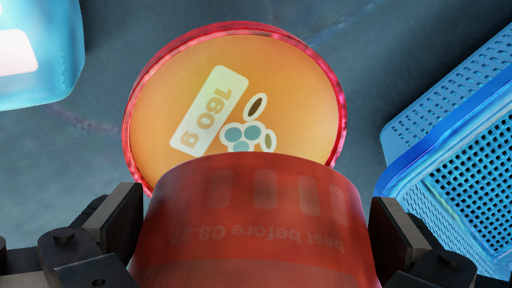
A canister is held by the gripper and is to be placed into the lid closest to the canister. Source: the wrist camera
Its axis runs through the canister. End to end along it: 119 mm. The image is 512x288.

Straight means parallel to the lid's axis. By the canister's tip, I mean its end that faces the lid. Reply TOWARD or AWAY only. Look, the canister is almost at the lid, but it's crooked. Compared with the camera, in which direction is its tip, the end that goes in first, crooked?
TOWARD

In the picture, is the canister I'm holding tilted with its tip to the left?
No

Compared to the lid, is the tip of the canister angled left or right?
Right.

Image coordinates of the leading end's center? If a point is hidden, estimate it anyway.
[256, 202]

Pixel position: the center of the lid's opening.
[239, 140]

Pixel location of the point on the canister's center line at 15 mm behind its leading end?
[254, 237]

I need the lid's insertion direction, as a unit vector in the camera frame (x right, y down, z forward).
[-0.17, -0.49, 0.85]

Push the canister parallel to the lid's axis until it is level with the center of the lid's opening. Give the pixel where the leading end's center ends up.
[238, 141]

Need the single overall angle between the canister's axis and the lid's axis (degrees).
28

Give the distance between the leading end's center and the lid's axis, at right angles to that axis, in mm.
0.8
